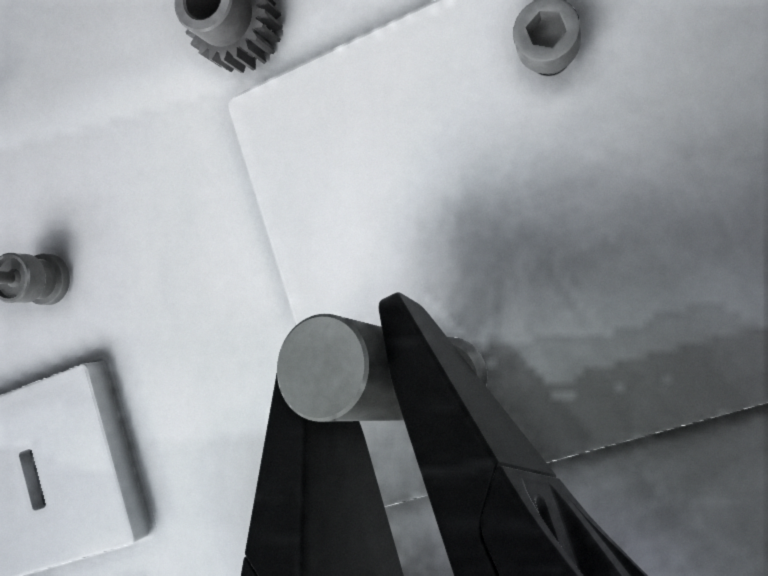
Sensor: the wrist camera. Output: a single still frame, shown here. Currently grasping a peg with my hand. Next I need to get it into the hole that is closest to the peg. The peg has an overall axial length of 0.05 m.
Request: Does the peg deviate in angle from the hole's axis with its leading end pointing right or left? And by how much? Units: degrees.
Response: right, 10°
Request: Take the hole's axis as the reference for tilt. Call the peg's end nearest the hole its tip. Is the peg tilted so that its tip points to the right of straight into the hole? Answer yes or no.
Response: yes
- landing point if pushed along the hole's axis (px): [448, 377]
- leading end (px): [442, 381]
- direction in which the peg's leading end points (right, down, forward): [0.44, 0.16, 0.88]
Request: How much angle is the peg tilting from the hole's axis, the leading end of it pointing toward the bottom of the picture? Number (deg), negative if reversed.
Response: 8
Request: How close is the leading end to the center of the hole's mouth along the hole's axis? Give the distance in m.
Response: Hard to tell when looking along the axis: probably 0.0000 to 0.0160 m. A side view would settle it.
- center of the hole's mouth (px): [449, 375]
